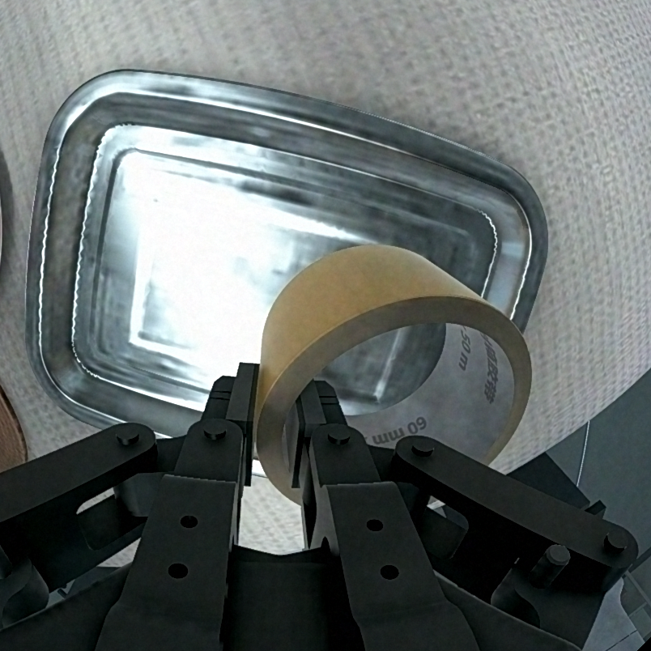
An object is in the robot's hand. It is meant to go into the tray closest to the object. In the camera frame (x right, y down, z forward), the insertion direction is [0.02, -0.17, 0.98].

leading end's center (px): (366,347)
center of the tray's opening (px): (269,312)
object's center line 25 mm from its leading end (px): (381,379)
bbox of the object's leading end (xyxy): [261, 244, 459, 426]
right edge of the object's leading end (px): (460,322)
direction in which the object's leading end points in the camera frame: [-0.03, -0.29, 0.96]
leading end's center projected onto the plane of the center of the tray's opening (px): (363,341)
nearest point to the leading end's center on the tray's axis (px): (268,317)
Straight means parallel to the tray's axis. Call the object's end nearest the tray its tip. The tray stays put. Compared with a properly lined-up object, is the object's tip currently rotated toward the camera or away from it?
The tip is rotated 7° toward the camera.
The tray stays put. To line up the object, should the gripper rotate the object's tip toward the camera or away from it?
Rotate the tip 7° away from the camera.
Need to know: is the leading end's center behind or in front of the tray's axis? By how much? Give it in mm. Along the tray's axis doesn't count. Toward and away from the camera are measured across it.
22.5 mm behind
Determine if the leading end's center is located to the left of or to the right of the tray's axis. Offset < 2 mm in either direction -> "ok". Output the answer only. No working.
right
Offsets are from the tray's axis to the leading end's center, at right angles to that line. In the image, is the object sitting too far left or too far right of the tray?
Right
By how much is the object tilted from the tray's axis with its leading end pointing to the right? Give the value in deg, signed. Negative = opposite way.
-1
